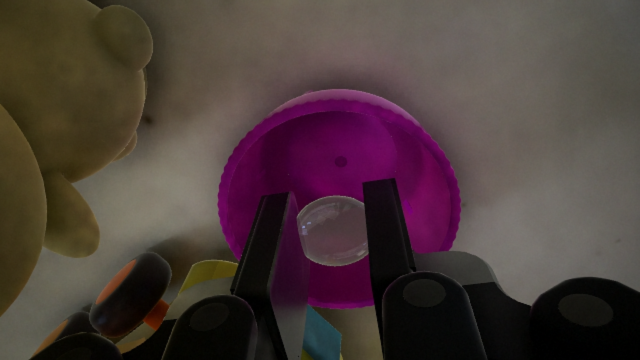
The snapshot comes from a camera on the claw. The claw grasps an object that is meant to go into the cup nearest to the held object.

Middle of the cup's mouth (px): [337, 218]
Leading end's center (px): [335, 224]
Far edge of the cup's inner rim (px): [331, 303]
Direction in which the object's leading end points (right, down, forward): [0.03, -0.55, 0.83]
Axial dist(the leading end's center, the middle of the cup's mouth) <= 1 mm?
No
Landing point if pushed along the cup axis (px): [336, 215]
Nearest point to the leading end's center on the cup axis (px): [336, 227]
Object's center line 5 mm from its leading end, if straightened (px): [335, 236]
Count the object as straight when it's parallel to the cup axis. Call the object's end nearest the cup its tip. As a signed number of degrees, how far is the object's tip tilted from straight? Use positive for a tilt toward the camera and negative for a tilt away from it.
+6.2°
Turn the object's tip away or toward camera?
away
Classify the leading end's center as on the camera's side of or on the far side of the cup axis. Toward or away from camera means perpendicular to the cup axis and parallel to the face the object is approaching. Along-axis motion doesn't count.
Camera's side
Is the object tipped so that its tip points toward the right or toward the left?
Its tip points toward the left.
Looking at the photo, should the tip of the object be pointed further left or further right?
It should be pointed further right.
